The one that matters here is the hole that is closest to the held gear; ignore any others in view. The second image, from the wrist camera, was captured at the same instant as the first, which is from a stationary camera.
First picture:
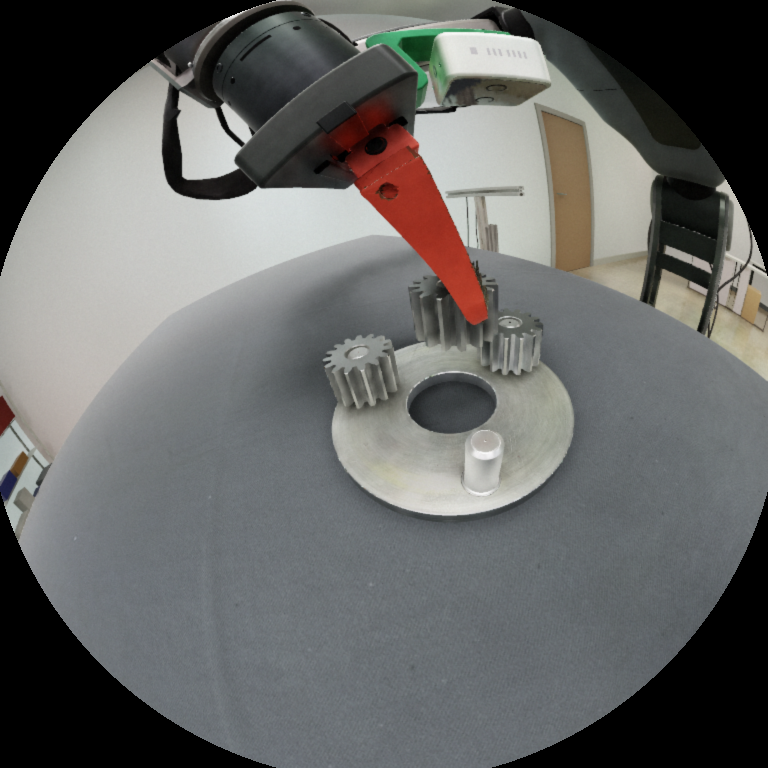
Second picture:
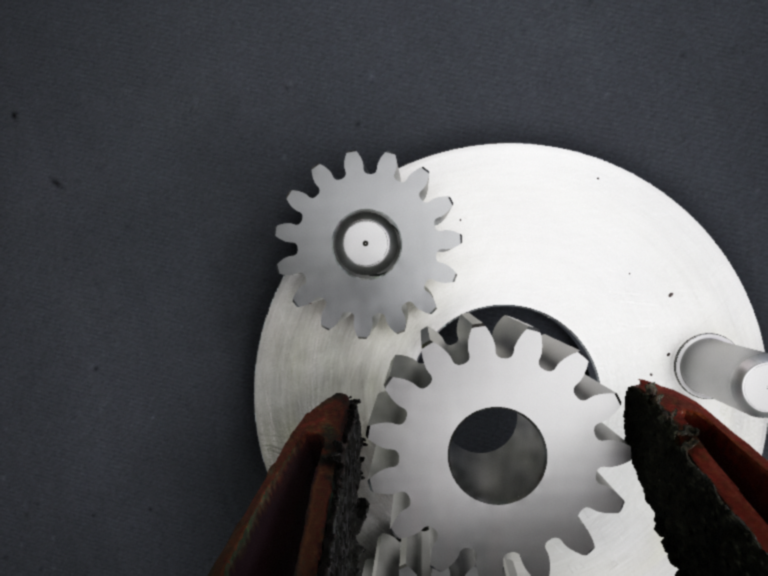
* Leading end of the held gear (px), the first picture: (456, 329)
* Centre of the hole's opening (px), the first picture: (451, 398)
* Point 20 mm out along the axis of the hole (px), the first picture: (449, 369)
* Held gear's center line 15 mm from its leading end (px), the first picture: (454, 302)
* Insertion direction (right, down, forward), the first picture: [0.20, 0.78, 0.59]
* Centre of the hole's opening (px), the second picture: (503, 399)
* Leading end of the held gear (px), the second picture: (479, 415)
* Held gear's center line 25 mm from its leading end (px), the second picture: (497, 455)
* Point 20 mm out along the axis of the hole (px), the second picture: (516, 420)
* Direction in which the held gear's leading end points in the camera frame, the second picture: [0.06, -0.02, 1.00]
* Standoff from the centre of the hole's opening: 36.7 mm
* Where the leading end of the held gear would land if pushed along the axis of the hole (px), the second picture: (465, 379)
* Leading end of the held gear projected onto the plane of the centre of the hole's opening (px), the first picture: (459, 386)
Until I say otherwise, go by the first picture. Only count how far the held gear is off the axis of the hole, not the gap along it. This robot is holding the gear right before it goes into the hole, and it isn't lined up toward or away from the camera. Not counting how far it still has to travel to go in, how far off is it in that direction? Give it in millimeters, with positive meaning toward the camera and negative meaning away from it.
-10.6 mm
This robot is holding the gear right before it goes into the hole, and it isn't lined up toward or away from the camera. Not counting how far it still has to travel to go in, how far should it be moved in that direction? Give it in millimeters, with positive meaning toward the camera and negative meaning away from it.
+10.6 mm
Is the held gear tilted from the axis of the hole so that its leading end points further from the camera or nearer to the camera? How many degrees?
0°
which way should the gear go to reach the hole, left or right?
left
